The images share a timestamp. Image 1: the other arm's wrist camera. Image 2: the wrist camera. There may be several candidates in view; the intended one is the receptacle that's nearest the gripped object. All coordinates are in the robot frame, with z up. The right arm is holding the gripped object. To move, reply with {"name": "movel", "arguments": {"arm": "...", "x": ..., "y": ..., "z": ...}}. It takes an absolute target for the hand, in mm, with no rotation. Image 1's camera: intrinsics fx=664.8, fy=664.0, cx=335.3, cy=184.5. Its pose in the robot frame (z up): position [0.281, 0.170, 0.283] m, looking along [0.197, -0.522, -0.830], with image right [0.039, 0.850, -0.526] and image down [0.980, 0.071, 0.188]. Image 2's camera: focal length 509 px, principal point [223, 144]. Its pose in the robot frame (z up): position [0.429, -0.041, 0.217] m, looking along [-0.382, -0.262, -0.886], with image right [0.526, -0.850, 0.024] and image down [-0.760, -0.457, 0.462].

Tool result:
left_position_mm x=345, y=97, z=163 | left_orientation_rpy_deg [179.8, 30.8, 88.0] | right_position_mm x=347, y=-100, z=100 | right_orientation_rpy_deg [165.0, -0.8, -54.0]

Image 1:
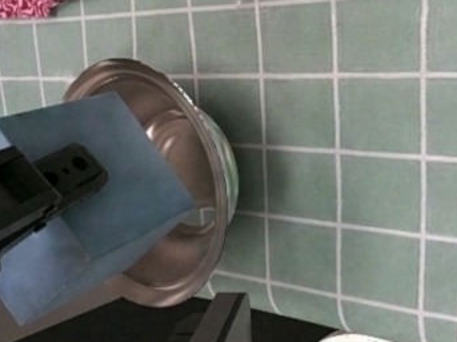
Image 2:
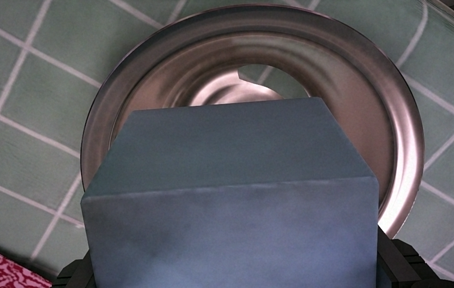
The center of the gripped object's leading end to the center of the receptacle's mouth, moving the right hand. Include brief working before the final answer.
Now at x=347, y=-100, z=100
Move by x=5, y=-7, z=-11
x: 347 + 5 = 352
y: -100 - 7 = -107
z: 100 - 11 = 89
Answer: {"name": "movel", "arguments": {"arm": "right", "x": 352, "y": -107, "z": 89}}
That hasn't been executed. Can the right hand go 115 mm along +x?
{"name": "movel", "arguments": {"arm": "right", "x": 462, "y": -100, "z": 100}}
